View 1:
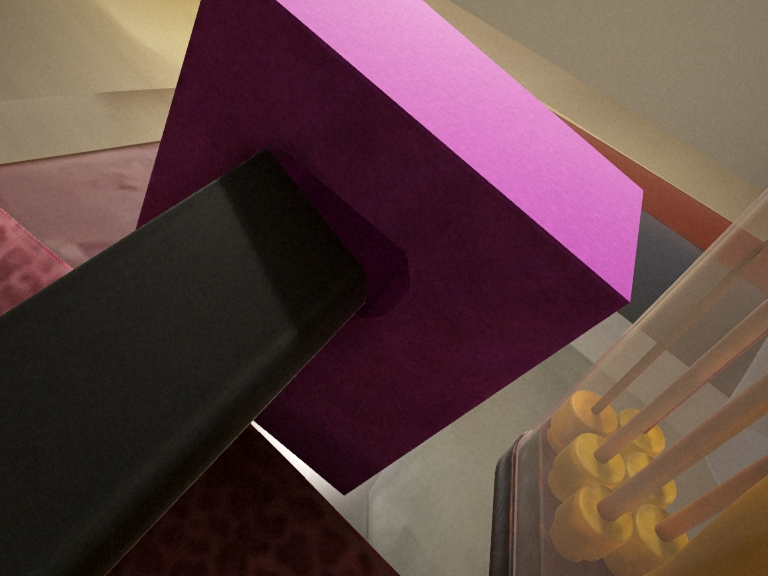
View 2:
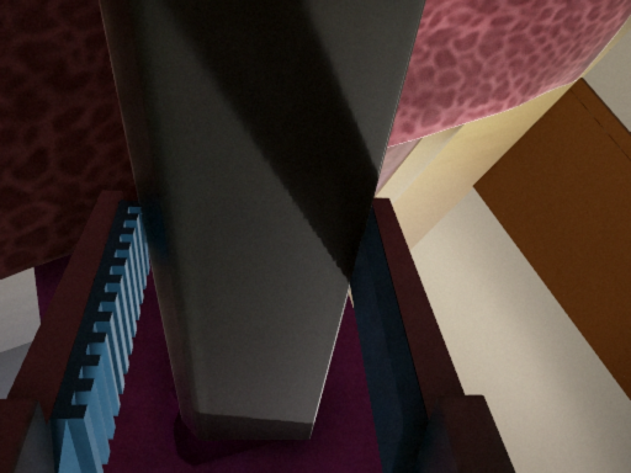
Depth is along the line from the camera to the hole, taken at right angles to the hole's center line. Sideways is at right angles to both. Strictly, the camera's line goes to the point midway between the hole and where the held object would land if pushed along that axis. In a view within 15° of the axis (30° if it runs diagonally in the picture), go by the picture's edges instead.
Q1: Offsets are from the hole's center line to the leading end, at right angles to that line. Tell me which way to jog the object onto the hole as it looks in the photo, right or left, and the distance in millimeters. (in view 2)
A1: Left, 5.2 millimeters

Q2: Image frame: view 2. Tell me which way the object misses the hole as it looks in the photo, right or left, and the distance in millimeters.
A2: Right, 5.2 millimeters

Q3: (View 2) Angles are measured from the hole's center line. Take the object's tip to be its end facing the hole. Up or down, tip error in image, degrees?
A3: Down 13°

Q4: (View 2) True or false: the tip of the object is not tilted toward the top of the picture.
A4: True

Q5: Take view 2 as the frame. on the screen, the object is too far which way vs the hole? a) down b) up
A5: b

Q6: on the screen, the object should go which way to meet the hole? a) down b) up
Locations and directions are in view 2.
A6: a

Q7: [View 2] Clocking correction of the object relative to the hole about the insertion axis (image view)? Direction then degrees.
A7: CCW 15 deg
